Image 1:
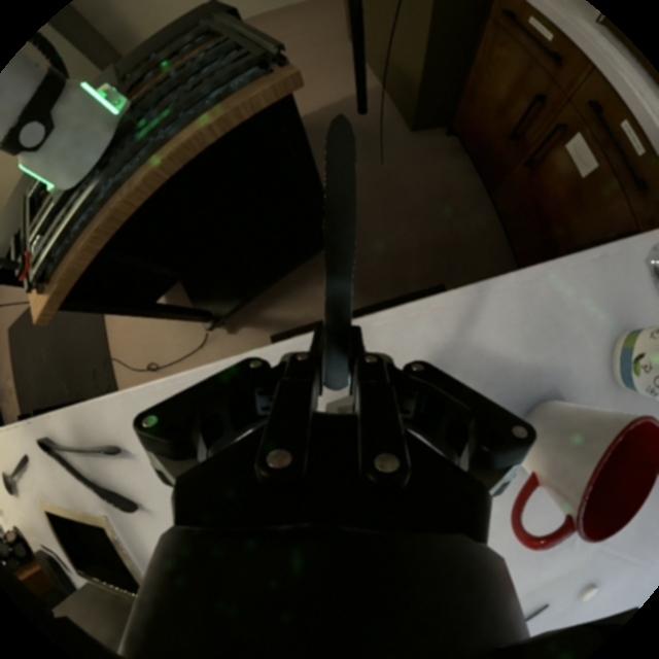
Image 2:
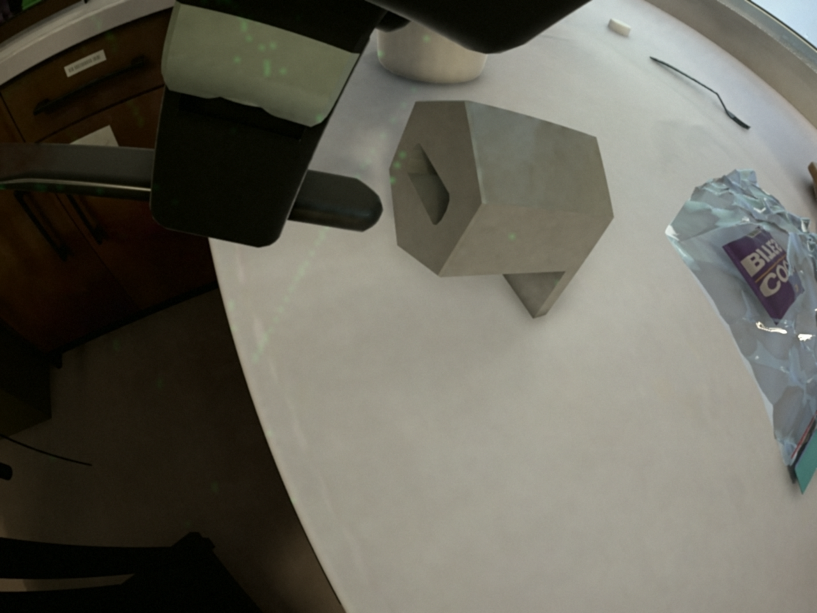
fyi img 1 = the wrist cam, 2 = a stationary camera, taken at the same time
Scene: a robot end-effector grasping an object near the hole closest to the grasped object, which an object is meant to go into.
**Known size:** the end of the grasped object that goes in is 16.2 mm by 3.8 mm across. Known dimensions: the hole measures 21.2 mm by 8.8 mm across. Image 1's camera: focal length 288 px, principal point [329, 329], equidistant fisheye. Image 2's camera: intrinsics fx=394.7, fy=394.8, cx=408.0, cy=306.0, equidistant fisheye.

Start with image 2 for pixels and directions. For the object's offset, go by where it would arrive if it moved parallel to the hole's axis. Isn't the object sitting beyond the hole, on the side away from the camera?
No
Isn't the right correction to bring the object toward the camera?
No
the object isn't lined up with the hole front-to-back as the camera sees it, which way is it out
forward, toward the camera
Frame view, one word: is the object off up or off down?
down
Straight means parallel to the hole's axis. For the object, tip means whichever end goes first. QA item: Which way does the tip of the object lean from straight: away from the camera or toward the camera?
The tip leans 6° toward the camera.
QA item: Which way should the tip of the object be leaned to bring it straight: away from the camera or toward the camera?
The tip should be leaned 6° away from the camera.
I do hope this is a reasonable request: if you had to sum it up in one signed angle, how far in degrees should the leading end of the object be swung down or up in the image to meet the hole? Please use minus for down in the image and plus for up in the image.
+10°
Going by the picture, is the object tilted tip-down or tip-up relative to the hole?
tip-down
